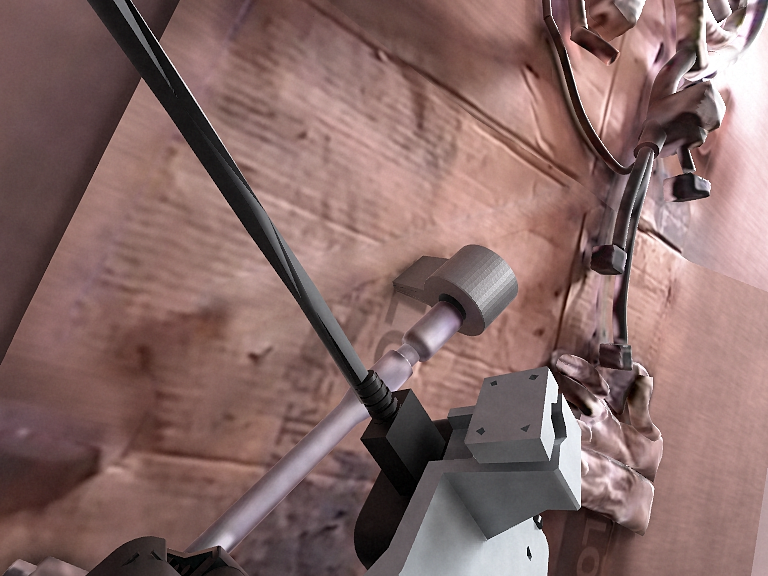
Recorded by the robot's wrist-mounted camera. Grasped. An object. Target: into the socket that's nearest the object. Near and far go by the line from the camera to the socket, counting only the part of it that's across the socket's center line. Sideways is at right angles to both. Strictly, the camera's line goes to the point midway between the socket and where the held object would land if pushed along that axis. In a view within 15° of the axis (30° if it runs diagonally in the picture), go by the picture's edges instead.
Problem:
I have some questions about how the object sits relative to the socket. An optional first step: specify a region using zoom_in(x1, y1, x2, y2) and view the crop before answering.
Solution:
zoom_in(390, 280, 500, 390)
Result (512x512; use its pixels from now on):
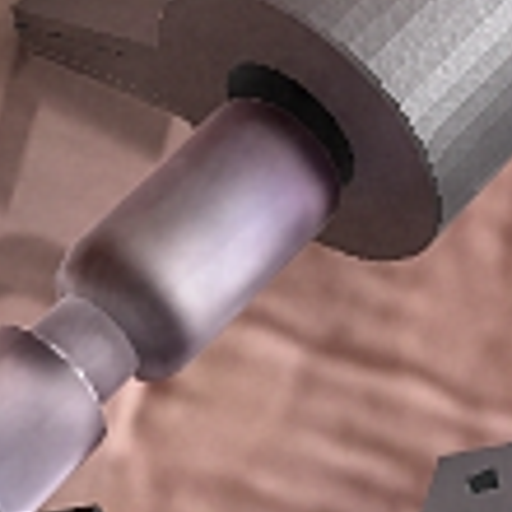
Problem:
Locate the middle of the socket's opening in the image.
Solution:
[289, 127]
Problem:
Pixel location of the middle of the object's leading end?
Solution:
[281, 156]
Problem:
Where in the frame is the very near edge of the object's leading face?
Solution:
[312, 127]
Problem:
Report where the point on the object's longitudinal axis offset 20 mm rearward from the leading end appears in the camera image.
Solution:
[169, 265]
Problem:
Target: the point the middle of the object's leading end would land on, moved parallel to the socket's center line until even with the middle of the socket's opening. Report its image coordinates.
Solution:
[300, 138]
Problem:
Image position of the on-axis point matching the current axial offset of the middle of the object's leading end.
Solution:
[269, 146]
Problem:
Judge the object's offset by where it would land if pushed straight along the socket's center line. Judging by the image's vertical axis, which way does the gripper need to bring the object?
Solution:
Up
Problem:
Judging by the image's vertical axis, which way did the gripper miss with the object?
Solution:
Down
